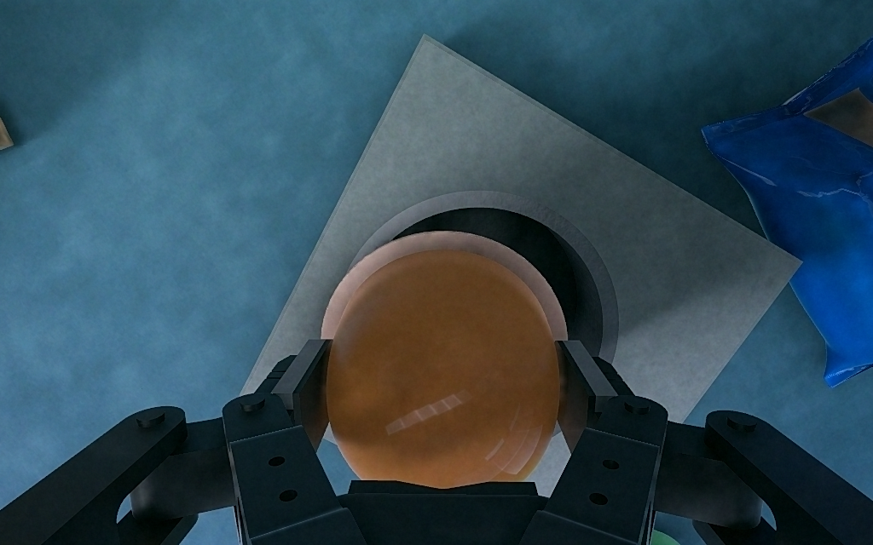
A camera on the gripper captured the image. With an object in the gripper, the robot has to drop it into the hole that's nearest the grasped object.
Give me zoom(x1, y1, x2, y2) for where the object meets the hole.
zoom(140, 25, 660, 545)
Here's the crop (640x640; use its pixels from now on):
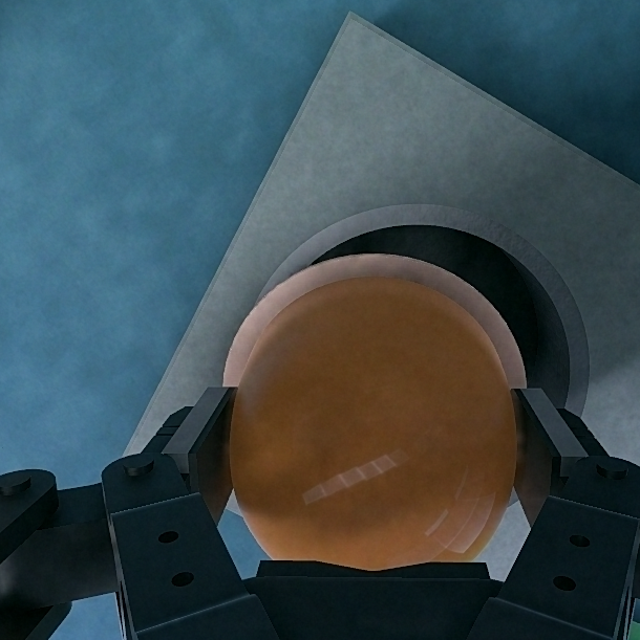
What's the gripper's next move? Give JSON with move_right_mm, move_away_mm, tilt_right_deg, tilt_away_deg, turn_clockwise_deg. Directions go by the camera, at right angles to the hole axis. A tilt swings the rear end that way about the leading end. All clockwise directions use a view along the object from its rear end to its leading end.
{"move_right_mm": 11.5, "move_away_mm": -2.5, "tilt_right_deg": 2, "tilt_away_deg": -4, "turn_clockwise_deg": 0}
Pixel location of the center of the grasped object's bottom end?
[373, 399]
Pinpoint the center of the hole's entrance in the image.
[414, 380]
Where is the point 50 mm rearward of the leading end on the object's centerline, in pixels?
[370, 518]
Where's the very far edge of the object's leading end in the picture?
[390, 525]
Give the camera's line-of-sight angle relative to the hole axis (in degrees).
21°
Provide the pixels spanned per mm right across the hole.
3.6
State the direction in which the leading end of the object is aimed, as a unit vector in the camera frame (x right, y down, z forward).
[0.03, -0.31, 0.95]
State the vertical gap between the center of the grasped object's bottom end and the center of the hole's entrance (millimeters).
4.7 mm
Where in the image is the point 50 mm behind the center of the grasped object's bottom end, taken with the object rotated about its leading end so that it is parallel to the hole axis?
[376, 500]
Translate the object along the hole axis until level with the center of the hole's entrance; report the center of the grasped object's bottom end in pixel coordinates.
[373, 393]
